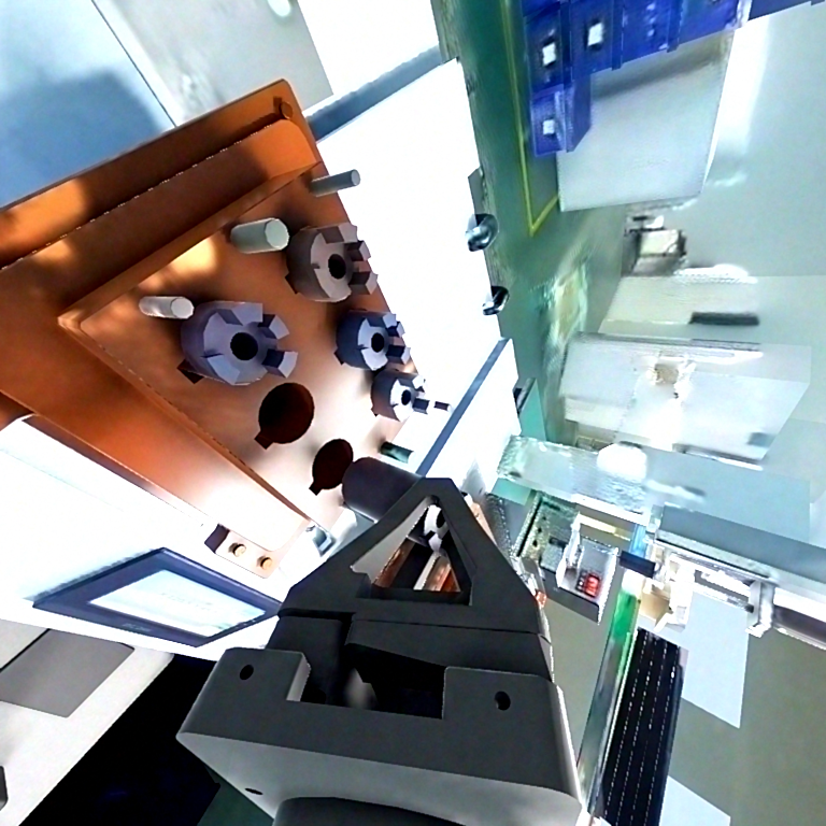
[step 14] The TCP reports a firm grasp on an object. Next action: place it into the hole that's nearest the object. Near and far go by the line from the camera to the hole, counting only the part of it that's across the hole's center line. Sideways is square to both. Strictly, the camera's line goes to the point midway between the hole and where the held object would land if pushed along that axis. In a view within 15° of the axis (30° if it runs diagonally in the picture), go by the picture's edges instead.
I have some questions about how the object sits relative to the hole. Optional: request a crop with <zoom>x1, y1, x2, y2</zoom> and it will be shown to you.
<zoom>260, 370, 500, 610</zoom>
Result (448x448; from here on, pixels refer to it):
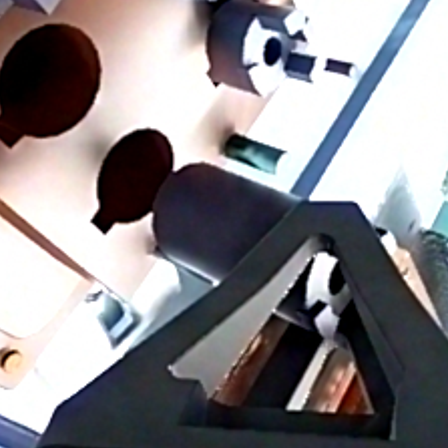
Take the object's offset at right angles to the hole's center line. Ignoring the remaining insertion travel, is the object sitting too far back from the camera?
Yes.
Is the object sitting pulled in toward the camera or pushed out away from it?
Pushed out away from the camera, 7.1 mm.
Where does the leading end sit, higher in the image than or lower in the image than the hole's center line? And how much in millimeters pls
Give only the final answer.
0.3 mm lower
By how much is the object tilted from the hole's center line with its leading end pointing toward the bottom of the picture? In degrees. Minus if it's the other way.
0
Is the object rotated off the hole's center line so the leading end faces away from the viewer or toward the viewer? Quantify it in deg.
0 degrees
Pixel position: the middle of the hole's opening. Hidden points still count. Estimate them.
(134, 182)
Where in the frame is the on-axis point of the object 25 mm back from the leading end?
(254, 237)
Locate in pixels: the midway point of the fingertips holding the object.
(335, 247)
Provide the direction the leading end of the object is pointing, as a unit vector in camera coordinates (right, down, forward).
[-0.79, -0.20, 0.58]
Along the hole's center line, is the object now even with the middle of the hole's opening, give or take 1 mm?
No
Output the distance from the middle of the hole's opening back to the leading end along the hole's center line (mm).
16.2
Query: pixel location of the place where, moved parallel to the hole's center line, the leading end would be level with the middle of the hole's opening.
(149, 190)
